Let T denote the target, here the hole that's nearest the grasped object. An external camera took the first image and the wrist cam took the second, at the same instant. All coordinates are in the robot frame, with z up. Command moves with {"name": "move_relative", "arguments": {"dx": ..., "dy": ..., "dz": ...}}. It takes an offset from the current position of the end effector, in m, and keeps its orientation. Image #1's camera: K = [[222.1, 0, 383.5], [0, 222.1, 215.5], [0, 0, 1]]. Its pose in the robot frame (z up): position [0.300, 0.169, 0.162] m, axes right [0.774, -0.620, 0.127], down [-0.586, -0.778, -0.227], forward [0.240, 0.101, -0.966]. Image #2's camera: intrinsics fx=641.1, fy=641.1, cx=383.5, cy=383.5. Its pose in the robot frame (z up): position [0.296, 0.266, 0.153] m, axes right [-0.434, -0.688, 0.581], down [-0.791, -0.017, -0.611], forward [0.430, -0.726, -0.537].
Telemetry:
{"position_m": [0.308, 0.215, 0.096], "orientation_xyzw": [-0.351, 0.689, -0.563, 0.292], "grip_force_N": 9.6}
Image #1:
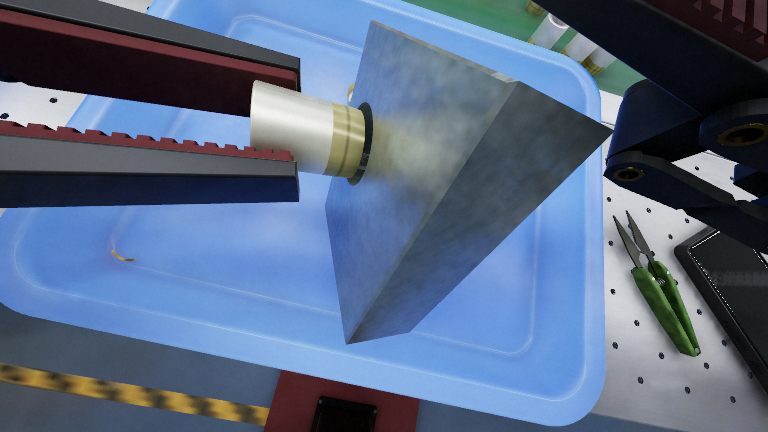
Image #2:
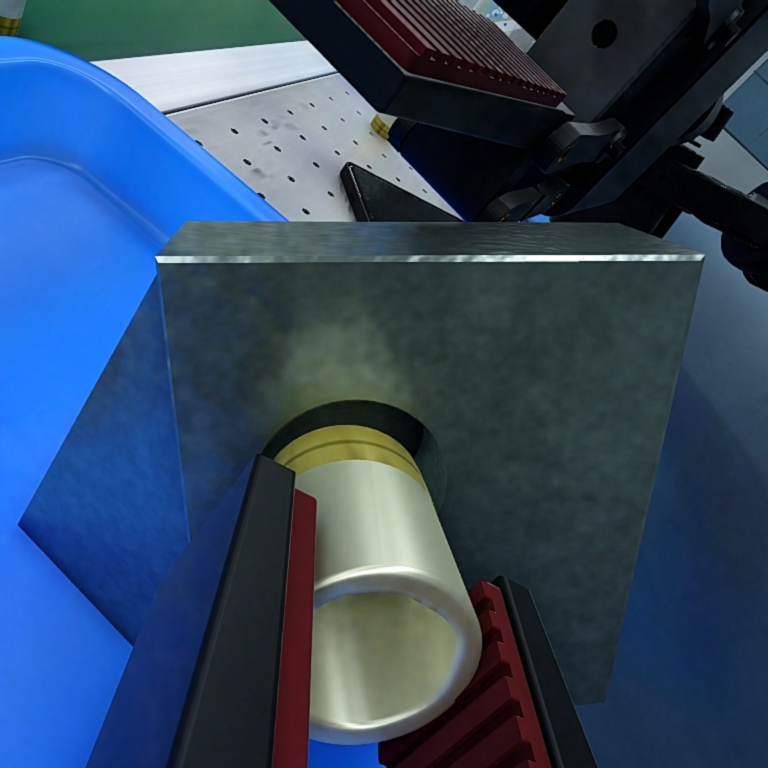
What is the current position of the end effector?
[0.308, 0.215, 0.096]

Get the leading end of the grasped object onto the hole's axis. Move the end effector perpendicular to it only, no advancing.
{"name": "move_relative", "arguments": {"dx": 0.000, "dy": -0.001, "dz": 0.001}}

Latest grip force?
9.6 N
